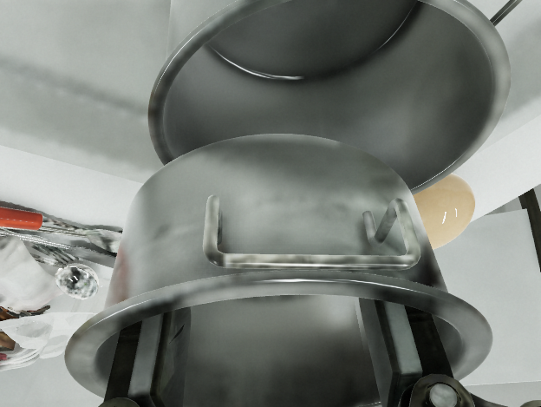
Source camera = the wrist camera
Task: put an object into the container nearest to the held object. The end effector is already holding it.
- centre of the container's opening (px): (324, 137)
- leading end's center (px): (270, 227)
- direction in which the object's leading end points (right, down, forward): [-0.03, -0.80, 0.60]
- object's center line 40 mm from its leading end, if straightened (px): (279, 360)
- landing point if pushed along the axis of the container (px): (268, 187)
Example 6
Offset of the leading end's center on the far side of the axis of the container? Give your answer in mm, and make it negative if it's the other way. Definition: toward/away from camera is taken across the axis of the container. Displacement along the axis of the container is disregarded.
23
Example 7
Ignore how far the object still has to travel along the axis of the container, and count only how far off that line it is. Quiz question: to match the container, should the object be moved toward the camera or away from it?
Toward it
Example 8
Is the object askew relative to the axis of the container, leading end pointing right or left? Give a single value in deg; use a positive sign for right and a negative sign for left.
0.0
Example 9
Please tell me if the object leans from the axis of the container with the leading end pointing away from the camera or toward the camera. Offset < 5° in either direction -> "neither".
away
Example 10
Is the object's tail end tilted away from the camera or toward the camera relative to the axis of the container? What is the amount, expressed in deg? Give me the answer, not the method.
toward, 6.7°
